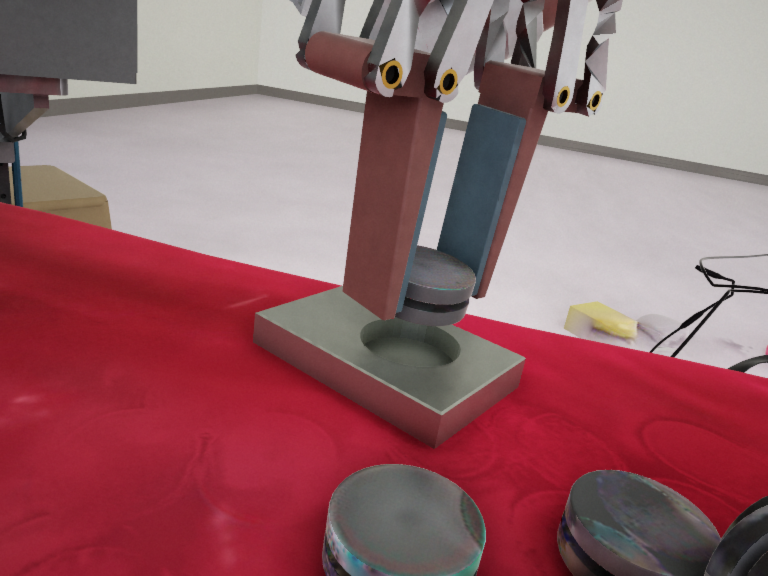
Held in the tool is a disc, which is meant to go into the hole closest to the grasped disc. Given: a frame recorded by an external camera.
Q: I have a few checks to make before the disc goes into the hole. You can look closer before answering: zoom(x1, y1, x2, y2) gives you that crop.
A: zoom(310, 230, 510, 430)
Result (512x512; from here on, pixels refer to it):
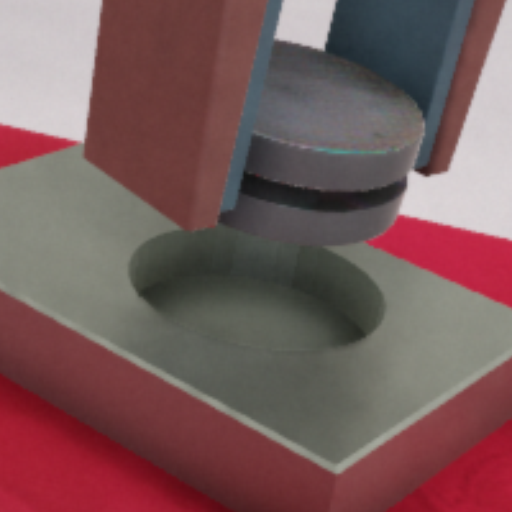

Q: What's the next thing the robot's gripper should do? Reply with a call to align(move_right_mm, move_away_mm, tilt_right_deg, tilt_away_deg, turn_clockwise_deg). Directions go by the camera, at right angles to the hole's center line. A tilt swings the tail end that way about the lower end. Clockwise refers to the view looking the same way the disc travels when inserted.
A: align(0.5, -0.4, -5, 3, 0)

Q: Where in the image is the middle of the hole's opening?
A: (257, 284)

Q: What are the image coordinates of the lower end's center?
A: (272, 180)

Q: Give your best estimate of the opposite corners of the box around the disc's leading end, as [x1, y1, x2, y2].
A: [145, 120, 397, 248]

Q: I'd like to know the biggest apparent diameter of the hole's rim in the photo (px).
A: 261

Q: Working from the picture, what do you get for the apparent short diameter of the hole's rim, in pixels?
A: 116

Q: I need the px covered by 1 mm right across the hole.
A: 7.6

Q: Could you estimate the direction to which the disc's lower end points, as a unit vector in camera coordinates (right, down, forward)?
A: [-0.22, 0.88, 0.43]

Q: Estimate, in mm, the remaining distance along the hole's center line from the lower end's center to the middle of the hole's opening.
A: 14.7 mm

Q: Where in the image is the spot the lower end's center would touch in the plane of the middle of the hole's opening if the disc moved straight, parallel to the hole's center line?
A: (253, 281)
